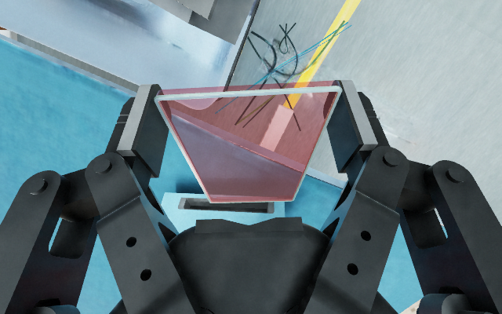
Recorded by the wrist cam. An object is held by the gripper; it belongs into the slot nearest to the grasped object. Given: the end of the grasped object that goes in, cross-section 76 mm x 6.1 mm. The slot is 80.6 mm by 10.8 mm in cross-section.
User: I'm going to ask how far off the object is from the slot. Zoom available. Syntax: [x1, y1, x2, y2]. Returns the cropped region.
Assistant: [150, 50, 360, 260]
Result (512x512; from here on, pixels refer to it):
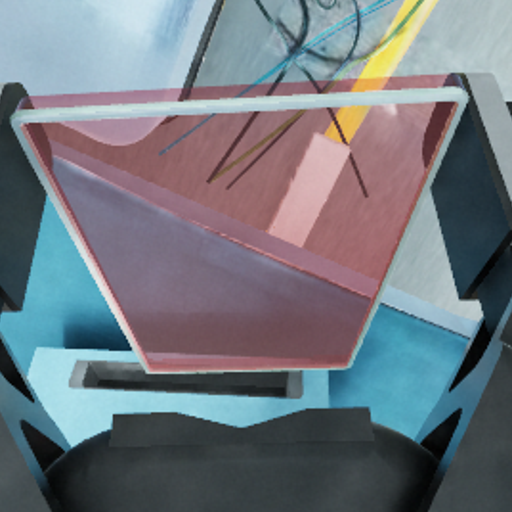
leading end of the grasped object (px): (249, 365)
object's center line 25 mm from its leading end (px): (247, 336)
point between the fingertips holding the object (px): (235, 102)
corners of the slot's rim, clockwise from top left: (87, 361), (288, 370), (288, 396), (81, 387)
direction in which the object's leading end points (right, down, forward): [0.02, 0.55, 0.84]
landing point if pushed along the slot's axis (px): (249, 380)

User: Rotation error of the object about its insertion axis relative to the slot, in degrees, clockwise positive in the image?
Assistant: -4

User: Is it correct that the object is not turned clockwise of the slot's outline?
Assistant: Yes

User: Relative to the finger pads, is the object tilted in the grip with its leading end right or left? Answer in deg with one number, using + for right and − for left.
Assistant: 1

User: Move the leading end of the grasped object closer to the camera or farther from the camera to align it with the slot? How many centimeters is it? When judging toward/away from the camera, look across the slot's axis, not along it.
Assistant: 0.44 cm farther

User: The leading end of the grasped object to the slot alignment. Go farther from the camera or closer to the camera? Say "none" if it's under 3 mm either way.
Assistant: farther

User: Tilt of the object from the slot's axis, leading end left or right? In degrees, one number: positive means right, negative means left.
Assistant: 1

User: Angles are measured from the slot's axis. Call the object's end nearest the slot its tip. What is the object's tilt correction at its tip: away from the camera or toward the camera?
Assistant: The tip needs 3° toward the camera.

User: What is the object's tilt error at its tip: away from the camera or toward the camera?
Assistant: The tip is off by 3° away from the camera.
